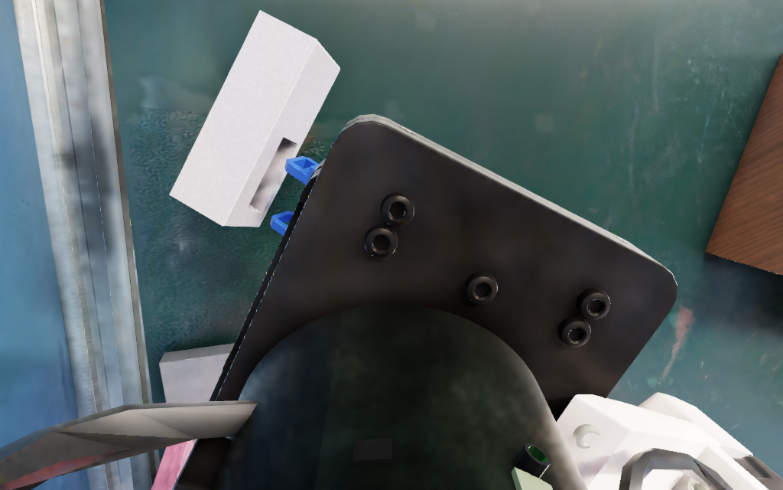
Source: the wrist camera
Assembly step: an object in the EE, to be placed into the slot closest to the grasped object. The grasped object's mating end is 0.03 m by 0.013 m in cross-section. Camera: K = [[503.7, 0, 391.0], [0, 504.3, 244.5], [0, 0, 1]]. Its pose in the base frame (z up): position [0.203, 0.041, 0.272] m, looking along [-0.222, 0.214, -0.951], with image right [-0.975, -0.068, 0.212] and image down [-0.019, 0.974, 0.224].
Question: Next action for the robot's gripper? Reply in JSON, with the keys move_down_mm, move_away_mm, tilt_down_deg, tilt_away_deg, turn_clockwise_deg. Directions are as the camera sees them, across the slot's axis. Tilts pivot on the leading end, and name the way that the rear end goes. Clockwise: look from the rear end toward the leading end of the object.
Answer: {"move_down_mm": -2.1, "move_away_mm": -1.4, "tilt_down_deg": -4, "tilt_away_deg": 11, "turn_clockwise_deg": 24}
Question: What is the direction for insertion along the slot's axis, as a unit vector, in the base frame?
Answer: [0.82, -0.39, -0.42]
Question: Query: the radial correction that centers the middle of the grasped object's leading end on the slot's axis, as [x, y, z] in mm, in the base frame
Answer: [-0.5, -2.3, 1.1]
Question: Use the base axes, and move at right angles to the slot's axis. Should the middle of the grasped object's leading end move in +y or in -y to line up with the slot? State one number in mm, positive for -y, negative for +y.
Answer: +2.3
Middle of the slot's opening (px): x=272, y=176
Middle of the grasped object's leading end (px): x=285, y=190
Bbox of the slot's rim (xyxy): [245, 136, 297, 212]
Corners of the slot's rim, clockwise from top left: x=283, y=136, x=297, y=144, x=262, y=212, x=245, y=211
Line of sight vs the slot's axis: 67°
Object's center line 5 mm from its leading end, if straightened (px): x=296, y=196
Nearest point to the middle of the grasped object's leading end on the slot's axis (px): x=287, y=184
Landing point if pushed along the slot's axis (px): x=271, y=181
